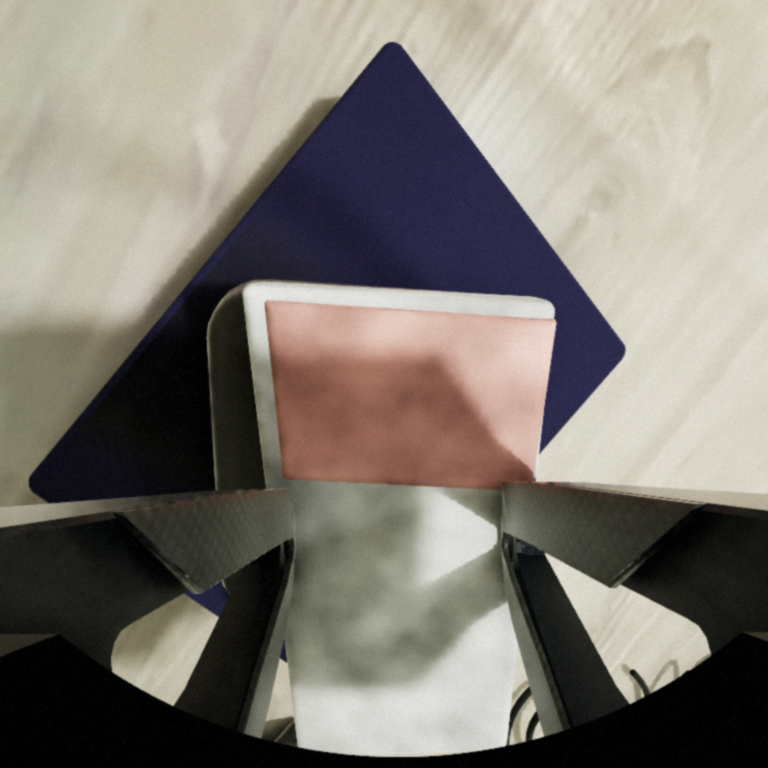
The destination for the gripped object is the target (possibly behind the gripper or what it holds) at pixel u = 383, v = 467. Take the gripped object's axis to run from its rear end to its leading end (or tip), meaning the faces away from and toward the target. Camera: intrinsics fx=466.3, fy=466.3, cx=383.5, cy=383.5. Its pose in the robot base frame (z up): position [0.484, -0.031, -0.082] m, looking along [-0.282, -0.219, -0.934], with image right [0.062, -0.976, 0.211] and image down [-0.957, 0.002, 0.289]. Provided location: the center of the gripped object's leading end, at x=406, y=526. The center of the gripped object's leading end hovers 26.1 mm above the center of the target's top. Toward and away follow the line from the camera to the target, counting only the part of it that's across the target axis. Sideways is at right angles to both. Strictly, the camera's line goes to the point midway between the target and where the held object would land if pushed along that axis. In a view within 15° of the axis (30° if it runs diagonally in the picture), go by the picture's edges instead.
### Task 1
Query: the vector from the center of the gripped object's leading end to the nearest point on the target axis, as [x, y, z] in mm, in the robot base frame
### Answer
[0.0, -0.8, 0.0]

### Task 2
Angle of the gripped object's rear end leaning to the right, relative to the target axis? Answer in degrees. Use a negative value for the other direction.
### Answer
-12

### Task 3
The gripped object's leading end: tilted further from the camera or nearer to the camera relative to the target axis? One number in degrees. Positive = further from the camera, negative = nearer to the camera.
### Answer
+7

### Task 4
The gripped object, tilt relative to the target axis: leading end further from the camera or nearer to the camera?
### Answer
further

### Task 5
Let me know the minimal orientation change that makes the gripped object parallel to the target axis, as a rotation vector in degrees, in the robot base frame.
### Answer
[14, -2, 0]

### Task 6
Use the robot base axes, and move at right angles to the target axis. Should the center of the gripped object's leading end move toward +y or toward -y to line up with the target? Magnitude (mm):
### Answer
-y, 0.8 mm

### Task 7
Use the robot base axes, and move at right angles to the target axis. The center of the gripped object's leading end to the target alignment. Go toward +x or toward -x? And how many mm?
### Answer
0.0 mm

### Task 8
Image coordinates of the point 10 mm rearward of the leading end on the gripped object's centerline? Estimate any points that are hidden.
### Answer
x=408, y=556

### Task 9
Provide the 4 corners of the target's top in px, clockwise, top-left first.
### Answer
x=212, y=293, x=550, y=306, x=504, y=589, x=225, y=619

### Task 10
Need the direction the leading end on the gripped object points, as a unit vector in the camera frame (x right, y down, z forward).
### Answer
[0.02, -0.26, 0.97]

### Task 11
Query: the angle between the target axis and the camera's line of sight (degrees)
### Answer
30 degrees

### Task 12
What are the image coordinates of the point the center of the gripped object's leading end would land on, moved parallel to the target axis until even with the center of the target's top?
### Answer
x=380, y=467
